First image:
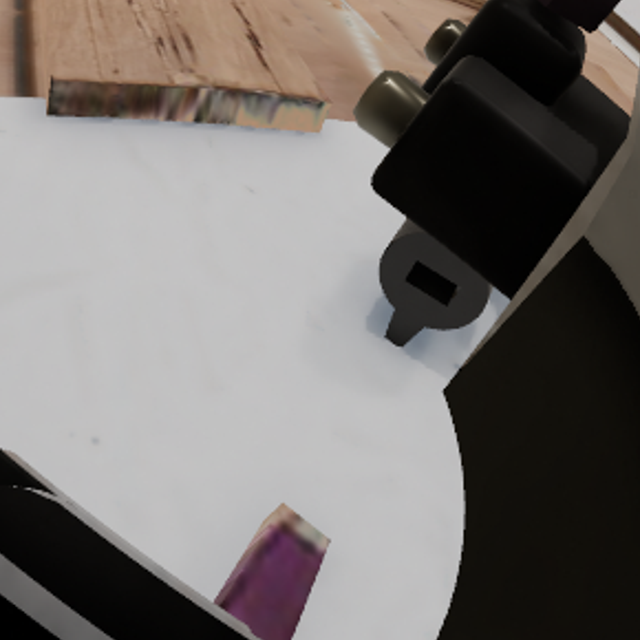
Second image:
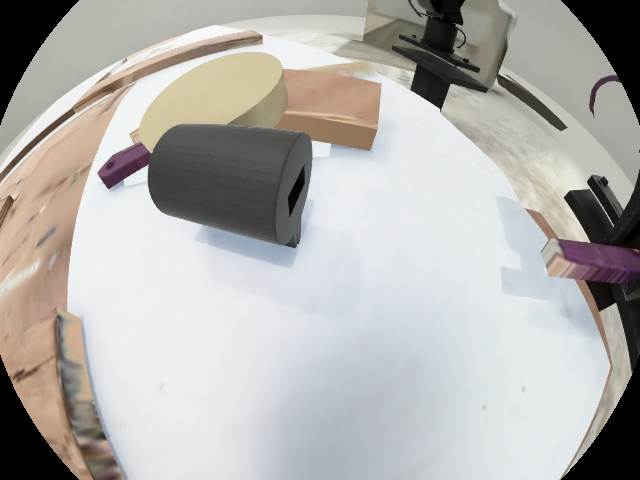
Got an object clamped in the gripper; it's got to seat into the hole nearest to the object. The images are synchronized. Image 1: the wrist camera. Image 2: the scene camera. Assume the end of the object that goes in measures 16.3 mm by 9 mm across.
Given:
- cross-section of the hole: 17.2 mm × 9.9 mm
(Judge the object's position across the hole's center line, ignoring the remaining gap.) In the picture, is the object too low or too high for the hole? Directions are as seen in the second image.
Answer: It's too high in the picture.

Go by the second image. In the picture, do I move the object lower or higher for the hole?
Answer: Move it lower in the picture.

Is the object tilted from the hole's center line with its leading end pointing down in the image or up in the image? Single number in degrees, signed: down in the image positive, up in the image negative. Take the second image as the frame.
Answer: 9

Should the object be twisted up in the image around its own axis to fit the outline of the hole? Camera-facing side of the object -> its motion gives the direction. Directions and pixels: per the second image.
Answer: No

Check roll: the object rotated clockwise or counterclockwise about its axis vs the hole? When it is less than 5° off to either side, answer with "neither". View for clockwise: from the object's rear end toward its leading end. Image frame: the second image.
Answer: Clockwise

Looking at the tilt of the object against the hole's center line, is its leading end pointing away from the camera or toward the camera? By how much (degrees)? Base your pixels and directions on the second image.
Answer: Away, 8°

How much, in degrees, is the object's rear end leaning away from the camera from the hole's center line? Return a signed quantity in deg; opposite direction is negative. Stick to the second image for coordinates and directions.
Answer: -8

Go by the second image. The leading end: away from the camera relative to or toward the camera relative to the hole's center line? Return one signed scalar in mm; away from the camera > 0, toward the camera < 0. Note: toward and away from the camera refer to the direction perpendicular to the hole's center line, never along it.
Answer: -2.5

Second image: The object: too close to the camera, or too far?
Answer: Too close

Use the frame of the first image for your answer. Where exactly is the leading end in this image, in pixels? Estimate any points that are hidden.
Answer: (297, 529)

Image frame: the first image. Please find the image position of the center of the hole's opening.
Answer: (432, 283)

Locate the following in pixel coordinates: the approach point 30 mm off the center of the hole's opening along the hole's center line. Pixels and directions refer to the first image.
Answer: (404, 336)

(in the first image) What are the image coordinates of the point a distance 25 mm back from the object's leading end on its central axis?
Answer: (255, 610)

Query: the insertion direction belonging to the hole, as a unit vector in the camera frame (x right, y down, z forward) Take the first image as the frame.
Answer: [0.42, -0.59, 0.69]

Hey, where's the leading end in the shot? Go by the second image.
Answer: (549, 256)

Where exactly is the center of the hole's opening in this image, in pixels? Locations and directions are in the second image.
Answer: (297, 189)

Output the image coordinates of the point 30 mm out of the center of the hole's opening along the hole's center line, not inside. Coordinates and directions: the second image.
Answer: (384, 210)

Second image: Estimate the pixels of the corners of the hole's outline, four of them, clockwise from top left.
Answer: (304, 163), (304, 183), (289, 218), (287, 197)

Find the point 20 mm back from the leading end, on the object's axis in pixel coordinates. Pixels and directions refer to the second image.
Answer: (576, 259)

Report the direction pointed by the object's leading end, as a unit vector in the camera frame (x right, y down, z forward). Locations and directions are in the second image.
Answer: [-0.96, -0.10, 0.26]

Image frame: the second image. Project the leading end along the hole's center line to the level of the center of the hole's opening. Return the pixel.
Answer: (296, 184)

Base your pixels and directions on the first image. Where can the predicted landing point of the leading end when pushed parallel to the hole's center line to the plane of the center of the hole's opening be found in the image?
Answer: (435, 277)

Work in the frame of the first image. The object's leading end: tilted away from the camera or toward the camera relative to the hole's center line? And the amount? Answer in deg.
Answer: Away, 12°

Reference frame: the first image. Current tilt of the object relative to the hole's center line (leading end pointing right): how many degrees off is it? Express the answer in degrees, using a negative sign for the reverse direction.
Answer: -2

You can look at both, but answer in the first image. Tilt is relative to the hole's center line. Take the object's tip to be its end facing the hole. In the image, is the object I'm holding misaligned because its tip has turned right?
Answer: No
